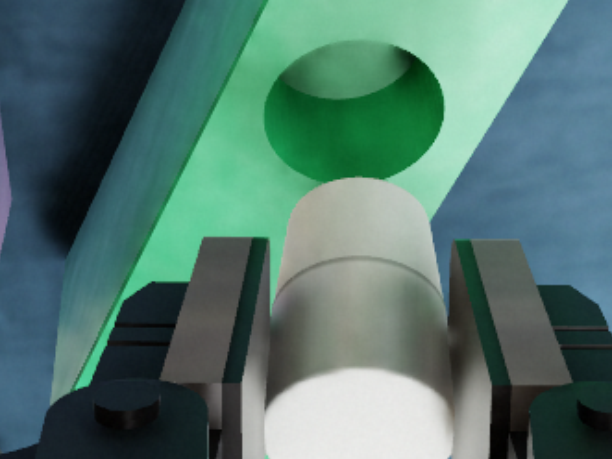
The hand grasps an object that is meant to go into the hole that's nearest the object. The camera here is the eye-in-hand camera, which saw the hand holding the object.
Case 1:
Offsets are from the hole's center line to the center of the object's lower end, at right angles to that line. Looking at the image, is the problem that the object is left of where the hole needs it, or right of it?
It's left of it.

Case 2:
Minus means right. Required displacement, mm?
-1.4 mm

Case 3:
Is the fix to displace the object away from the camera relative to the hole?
No

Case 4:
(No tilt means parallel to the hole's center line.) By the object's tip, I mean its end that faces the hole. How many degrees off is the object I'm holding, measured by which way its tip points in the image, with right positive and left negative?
5°

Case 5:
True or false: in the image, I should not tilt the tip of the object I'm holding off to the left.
False

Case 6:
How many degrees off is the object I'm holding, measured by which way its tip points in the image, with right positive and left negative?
5°

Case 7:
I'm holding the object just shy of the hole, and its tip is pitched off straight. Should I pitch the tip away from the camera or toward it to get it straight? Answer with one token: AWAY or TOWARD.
AWAY

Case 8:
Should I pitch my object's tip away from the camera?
Yes.

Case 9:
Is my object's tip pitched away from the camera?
No.
